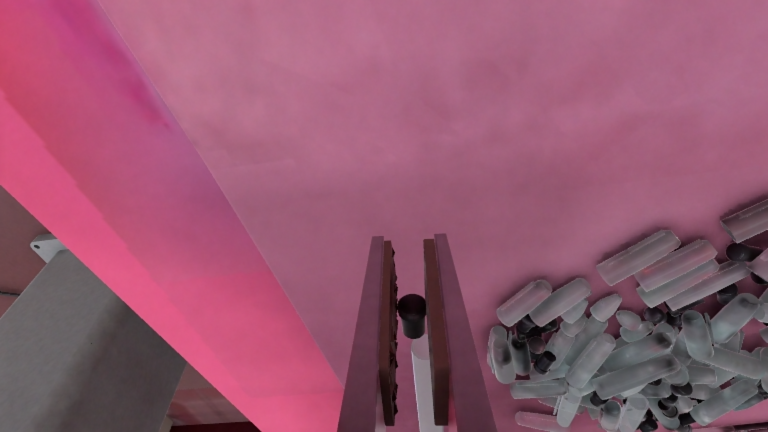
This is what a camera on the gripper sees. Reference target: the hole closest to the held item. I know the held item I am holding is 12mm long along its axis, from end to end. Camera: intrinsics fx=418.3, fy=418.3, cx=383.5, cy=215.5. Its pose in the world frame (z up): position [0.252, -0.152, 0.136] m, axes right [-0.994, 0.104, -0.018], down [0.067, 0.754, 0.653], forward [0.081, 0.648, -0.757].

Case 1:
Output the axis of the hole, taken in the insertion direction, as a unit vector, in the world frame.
[0.00, 1.00, 0.03]
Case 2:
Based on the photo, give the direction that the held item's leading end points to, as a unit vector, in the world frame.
[0.01, 1.00, 0.10]
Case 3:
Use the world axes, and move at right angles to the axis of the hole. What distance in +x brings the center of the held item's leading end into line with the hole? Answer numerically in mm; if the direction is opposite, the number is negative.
-3
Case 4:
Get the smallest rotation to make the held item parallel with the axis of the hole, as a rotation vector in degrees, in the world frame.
[-4, 0, 1]
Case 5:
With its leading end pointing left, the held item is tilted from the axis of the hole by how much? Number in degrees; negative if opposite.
1
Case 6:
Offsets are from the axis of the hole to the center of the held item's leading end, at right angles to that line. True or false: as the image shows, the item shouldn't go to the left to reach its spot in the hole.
True
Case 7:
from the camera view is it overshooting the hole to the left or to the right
to the left
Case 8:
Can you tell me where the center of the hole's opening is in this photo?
(426, 346)
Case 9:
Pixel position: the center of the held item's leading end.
(413, 329)
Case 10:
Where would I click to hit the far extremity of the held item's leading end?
(413, 320)
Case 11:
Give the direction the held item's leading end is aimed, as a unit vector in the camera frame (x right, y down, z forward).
[0.09, 0.81, 0.57]
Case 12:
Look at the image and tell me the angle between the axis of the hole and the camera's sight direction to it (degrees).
34°
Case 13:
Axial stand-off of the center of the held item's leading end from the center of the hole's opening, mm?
9 mm
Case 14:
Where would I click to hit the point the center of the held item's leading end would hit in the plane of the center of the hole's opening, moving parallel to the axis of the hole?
(415, 346)
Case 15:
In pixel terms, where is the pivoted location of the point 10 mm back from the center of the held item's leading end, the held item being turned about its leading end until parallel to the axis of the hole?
(411, 308)
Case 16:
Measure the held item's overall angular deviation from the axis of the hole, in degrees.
4°
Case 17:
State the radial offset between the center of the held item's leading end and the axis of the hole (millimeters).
3 mm
